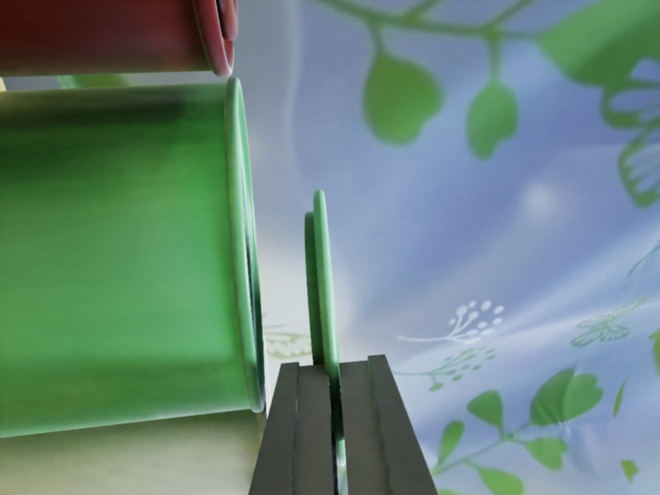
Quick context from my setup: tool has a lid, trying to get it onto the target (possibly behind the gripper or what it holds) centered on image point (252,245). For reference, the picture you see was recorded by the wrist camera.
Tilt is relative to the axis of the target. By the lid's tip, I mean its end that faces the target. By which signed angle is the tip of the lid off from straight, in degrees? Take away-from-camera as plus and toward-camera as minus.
+7.2°
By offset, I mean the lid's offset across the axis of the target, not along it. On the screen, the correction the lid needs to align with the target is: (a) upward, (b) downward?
(a) upward
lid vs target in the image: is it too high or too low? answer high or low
low
